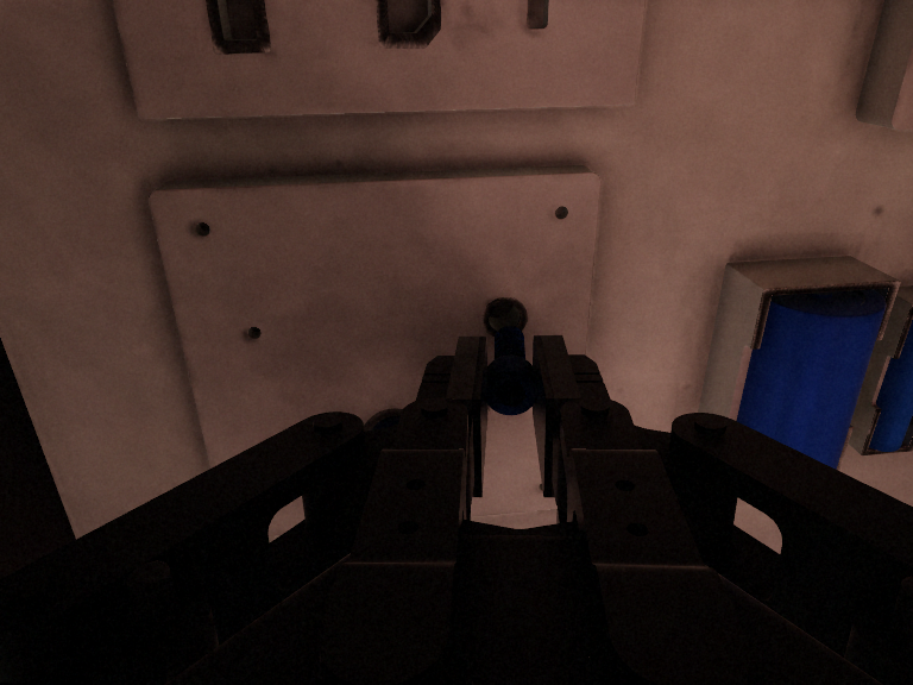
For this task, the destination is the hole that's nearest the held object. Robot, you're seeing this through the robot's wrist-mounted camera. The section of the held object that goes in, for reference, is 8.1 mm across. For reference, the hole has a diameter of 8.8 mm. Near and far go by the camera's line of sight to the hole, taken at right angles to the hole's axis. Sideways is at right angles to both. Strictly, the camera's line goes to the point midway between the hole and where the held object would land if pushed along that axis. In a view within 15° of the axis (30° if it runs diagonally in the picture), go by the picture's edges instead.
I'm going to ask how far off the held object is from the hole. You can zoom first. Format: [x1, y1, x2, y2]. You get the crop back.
[440, 280, 590, 430]
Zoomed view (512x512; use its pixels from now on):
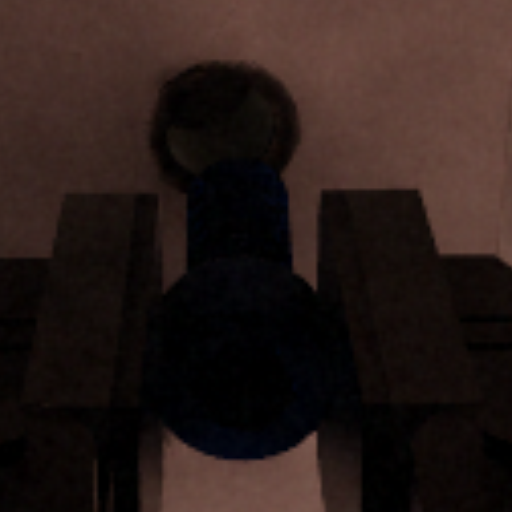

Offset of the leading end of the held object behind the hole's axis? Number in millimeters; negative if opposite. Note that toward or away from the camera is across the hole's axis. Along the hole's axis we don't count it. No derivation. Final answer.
4

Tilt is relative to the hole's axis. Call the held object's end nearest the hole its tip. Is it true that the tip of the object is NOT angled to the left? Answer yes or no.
yes

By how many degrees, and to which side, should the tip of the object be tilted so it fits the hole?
10° to the left
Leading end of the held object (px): (237, 199)
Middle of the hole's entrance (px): (221, 131)
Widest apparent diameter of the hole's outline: 109 px
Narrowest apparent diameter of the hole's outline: 96 px
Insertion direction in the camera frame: [-0.12, -0.45, 0.88]
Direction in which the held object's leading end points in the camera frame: [0.06, -0.48, 0.88]
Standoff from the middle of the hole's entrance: 4 mm
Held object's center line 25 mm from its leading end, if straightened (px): (306, 356)
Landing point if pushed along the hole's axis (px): (227, 176)
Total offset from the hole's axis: 4 mm
